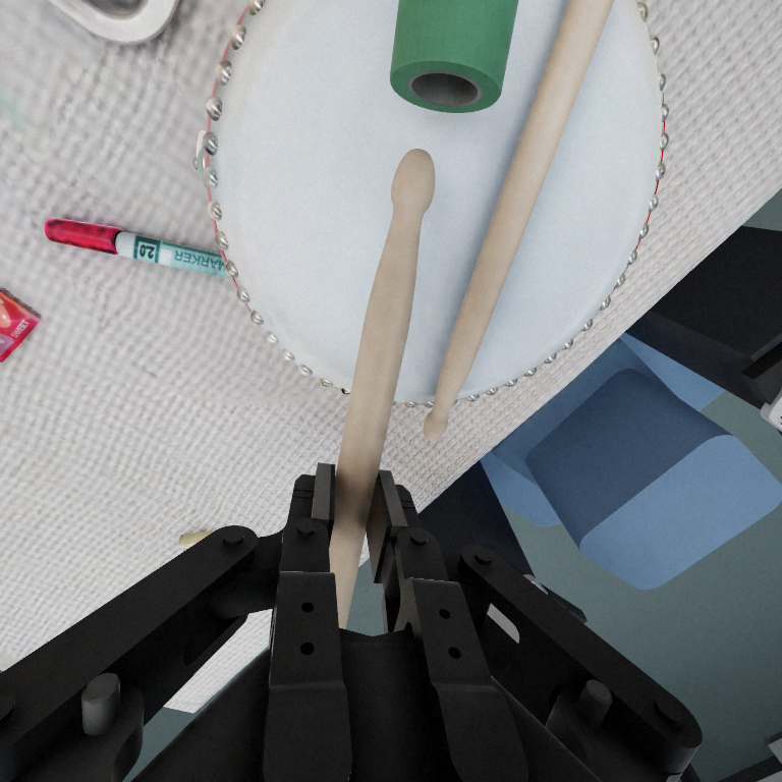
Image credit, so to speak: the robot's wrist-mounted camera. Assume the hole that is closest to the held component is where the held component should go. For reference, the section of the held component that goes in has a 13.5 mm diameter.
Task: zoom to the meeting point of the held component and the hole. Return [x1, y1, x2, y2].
[220, 20, 560, 360]
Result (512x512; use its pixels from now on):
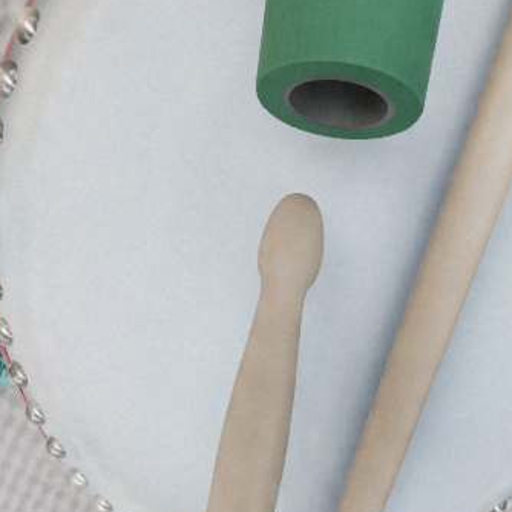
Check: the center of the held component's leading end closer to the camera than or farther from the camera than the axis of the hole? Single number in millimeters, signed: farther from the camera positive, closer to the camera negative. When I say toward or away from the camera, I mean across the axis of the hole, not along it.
8.1
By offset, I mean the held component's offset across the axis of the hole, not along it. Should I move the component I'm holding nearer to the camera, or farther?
I should move it nearer.
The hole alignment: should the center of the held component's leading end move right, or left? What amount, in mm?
right, 4.3 mm
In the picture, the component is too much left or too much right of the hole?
Too much left
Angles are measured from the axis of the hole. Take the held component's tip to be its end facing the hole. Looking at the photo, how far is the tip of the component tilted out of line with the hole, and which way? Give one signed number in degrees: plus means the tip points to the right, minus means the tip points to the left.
3°
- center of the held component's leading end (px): (301, 195)
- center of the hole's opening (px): (338, 105)
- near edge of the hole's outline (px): (342, 80)
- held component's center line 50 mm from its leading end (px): (253, 443)
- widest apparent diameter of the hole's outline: 100 px
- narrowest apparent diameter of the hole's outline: 46 px
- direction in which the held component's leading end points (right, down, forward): [0.19, -0.95, -0.26]
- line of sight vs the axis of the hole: 69°
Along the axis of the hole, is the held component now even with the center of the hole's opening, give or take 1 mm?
no
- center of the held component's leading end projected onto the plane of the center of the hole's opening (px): (312, 120)
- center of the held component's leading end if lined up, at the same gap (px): (325, 185)
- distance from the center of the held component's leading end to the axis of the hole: 9.2 mm
